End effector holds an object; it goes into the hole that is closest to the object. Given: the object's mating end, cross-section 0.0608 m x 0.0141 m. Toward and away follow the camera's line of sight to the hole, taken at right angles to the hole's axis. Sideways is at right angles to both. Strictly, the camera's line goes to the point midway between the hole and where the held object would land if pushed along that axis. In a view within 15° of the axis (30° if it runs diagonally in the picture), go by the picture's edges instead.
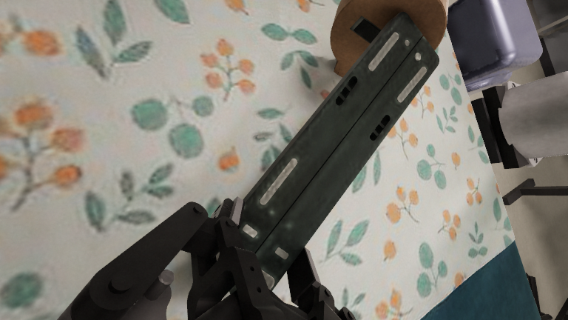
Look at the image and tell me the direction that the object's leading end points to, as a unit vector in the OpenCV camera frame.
[0.62, -0.77, 0.14]
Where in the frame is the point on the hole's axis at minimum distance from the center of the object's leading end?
(379, 49)
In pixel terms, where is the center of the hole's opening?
(381, 41)
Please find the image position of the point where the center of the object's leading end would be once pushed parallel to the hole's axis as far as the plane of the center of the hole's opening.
(417, 30)
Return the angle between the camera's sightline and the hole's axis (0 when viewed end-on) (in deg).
41 degrees
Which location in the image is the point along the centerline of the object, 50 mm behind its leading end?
(387, 77)
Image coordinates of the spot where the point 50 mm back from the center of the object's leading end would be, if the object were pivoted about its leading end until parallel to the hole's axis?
(410, 82)
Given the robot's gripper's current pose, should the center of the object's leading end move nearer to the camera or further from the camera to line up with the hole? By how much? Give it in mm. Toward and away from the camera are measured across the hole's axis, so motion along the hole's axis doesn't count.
Further, 8.3 mm
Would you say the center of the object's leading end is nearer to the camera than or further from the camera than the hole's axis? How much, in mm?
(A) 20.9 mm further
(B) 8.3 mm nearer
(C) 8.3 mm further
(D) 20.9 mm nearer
B
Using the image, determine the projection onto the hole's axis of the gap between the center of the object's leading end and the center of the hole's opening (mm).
10.5 mm
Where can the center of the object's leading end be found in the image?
(416, 39)
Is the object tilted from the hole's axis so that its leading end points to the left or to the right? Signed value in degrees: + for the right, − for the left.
23
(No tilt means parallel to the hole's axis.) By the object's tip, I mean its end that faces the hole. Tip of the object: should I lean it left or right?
Left.
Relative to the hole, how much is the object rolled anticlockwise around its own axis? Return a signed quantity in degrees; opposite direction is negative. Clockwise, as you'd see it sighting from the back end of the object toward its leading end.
1
